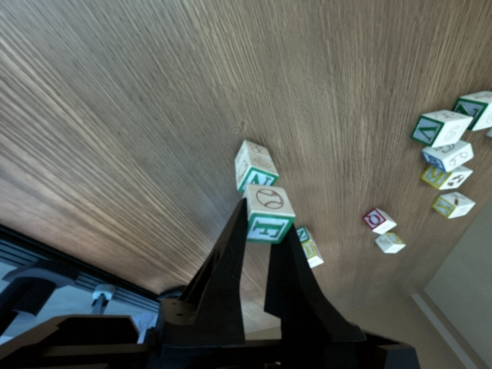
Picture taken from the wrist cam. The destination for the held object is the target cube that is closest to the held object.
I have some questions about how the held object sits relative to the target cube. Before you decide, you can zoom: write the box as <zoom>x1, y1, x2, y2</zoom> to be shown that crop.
<zoom>210, 140, 320, 250</zoom>
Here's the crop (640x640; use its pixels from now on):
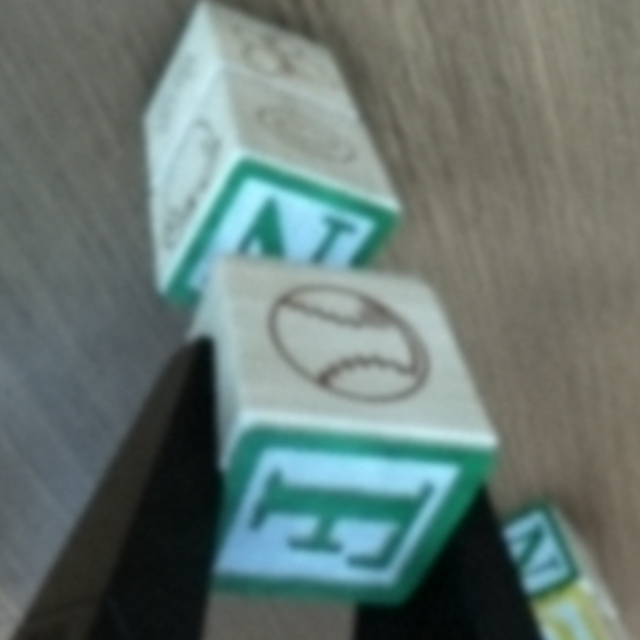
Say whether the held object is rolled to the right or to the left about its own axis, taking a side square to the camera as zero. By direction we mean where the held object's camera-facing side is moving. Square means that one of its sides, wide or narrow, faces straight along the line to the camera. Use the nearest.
Right
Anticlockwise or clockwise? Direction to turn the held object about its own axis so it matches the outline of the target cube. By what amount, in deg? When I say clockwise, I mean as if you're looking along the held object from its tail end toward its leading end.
11° clockwise
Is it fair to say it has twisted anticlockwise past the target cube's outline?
Yes
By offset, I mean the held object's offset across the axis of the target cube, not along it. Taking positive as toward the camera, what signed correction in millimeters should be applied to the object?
-4.7 mm
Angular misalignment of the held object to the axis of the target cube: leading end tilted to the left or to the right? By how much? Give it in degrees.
1° right
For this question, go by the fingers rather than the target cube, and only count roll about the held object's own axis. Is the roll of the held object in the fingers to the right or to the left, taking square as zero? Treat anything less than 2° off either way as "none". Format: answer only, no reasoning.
Left
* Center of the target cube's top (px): (279, 256)
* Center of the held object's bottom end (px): (291, 345)
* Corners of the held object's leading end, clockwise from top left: (215, 247), (428, 278), (355, 427), (164, 407)
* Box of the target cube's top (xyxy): [160, 156, 403, 342]
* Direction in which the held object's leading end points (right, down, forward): [-0.10, -0.62, 0.78]
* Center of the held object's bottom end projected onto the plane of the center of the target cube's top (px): (264, 236)
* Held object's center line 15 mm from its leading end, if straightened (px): (312, 427)
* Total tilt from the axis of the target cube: 1°
